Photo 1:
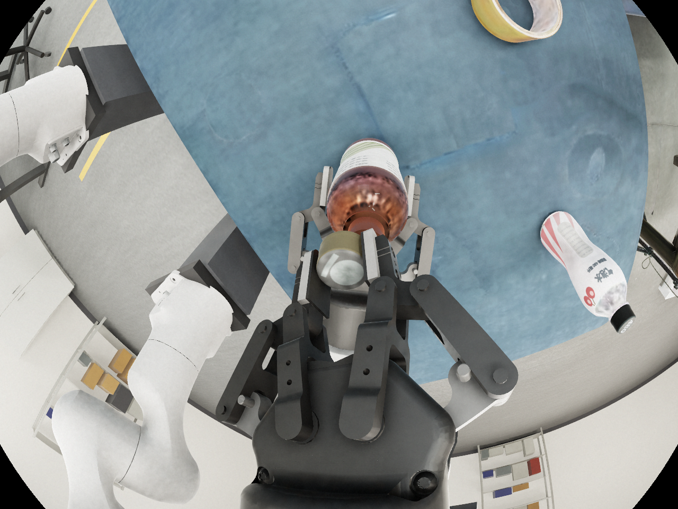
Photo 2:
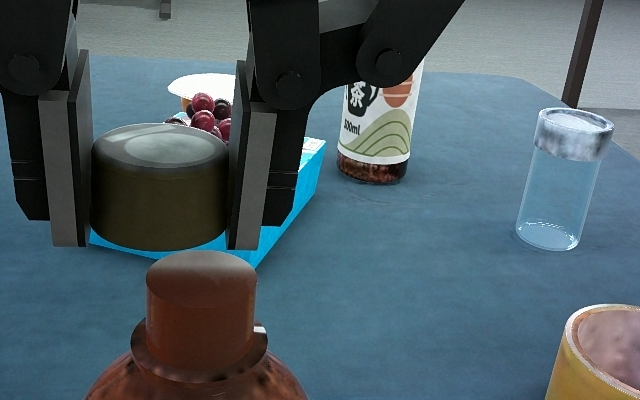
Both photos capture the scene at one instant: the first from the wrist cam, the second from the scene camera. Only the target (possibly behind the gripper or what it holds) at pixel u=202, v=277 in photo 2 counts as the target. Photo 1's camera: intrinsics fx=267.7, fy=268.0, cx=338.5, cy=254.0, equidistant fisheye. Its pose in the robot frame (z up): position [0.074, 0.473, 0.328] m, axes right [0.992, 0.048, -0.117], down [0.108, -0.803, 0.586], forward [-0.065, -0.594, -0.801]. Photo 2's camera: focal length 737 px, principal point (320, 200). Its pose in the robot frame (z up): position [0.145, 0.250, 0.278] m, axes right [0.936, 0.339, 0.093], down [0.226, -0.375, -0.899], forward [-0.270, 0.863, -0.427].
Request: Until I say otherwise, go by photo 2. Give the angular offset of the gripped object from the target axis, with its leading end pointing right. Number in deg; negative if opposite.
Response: -0.9
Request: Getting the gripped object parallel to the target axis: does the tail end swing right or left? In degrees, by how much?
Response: Left, 0.9°
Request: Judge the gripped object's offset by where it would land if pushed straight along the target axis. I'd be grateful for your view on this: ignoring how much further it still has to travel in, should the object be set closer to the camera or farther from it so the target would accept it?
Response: closer
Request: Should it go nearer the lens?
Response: Yes
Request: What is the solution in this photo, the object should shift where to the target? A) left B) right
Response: B
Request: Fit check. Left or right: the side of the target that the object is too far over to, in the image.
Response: Left
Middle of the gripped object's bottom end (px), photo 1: (345, 252)
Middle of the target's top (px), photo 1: (365, 246)
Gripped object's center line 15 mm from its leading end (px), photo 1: (342, 268)
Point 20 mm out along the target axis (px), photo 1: (364, 266)
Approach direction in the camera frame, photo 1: [0.12, -0.59, 0.80]
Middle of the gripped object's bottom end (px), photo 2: (160, 218)
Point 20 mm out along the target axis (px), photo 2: (204, 197)
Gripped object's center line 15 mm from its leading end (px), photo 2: (161, 157)
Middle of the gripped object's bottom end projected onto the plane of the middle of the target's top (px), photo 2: (160, 261)
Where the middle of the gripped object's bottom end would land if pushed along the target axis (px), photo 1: (347, 242)
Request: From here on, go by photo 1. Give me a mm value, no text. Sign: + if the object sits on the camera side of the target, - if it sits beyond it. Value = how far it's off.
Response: 1.4
